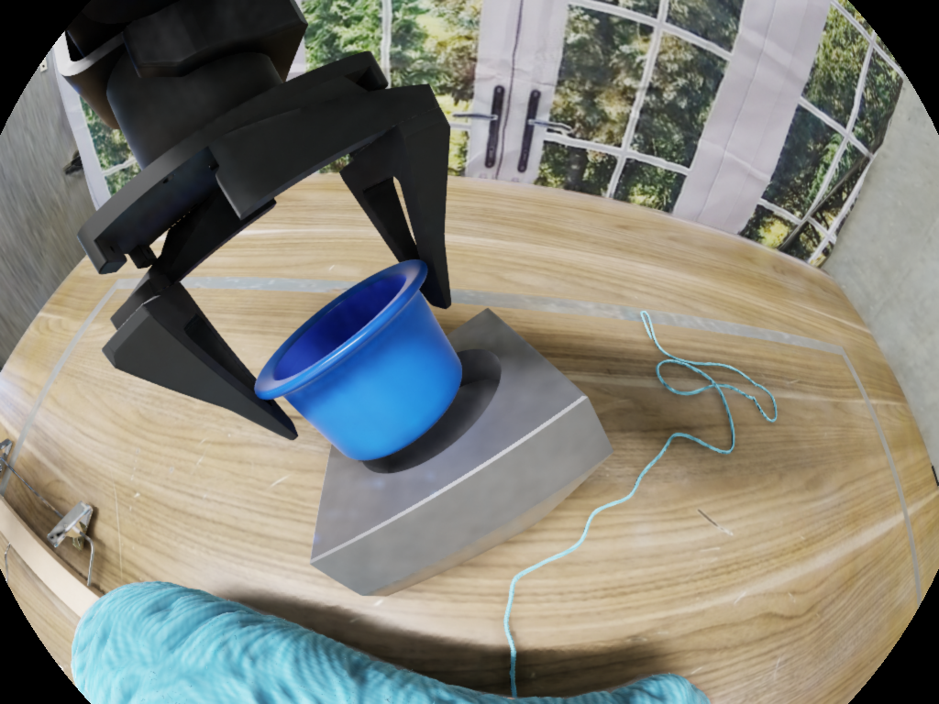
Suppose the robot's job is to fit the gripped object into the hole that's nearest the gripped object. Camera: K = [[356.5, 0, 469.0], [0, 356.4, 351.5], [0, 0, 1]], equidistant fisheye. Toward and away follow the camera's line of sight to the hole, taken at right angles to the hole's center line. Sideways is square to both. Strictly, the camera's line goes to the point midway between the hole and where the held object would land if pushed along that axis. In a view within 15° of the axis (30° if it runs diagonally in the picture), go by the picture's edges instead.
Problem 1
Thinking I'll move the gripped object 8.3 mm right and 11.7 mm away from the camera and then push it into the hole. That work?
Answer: No. That move goes the wrong way. Swing the gripped object's tail end 5 deg away from the camera, pivoting on its leading end. Shift the gripped object 8.3 mm right and 11.7 mm toward the camera. Then slide it straight in.

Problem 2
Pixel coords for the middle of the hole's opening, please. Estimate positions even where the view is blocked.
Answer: (425, 404)

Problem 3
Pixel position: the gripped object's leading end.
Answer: (398, 403)

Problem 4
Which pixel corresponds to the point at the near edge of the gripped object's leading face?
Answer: (424, 437)

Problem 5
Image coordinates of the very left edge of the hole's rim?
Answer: (361, 459)

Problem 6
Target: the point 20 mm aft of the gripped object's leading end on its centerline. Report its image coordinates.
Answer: (371, 369)

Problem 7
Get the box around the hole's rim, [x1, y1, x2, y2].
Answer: [360, 348, 501, 473]

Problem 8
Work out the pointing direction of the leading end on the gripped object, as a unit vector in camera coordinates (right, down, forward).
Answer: [0.46, 0.75, 0.47]

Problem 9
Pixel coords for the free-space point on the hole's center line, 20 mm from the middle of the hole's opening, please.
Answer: (396, 368)

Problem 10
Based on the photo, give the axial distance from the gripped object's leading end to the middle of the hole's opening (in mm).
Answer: 3.4 mm

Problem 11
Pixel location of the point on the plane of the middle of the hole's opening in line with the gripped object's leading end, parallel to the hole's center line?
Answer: (403, 408)

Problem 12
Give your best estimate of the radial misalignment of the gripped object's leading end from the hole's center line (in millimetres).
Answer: 14.4 mm
